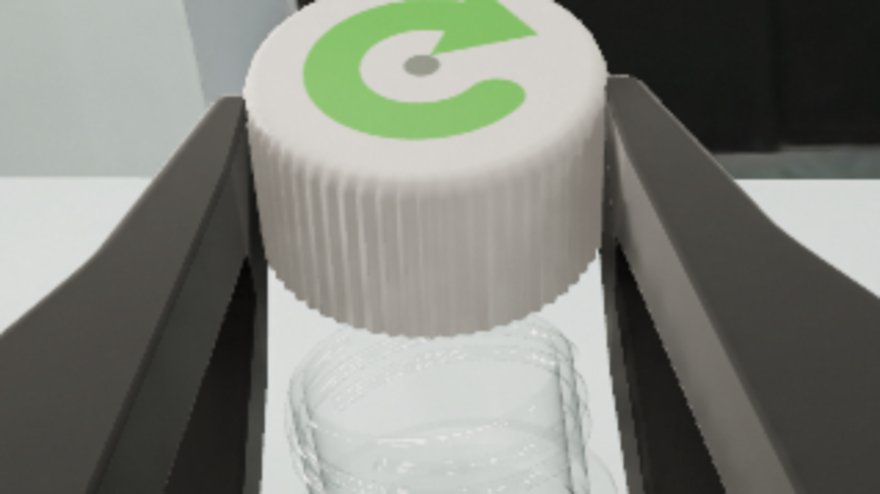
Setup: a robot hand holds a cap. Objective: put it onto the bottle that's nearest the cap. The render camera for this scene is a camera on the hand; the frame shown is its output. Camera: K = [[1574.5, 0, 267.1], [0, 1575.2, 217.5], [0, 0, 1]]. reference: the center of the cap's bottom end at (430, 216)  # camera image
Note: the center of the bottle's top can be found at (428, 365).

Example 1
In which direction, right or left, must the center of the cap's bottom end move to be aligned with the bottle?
left
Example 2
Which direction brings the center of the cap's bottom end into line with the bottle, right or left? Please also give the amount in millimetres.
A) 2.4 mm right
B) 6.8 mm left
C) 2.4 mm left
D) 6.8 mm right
C
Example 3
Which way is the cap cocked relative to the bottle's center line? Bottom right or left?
left
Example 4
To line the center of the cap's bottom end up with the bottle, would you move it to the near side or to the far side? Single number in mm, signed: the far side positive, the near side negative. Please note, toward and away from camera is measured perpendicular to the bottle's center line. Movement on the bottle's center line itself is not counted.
0.4
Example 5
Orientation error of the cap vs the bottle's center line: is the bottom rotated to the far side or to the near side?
far side
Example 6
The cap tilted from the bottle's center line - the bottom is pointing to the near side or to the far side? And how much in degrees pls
far side, 17°
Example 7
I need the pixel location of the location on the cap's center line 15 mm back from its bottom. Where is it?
(423, 84)
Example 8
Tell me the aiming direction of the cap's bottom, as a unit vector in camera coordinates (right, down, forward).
[0.11, 0.75, 0.65]
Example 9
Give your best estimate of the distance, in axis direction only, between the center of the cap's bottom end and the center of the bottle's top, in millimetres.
15.6 mm
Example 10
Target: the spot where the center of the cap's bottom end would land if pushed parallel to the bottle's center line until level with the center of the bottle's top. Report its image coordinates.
(453, 363)
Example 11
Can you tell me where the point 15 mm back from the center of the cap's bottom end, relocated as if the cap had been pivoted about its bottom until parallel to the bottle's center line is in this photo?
(405, 62)
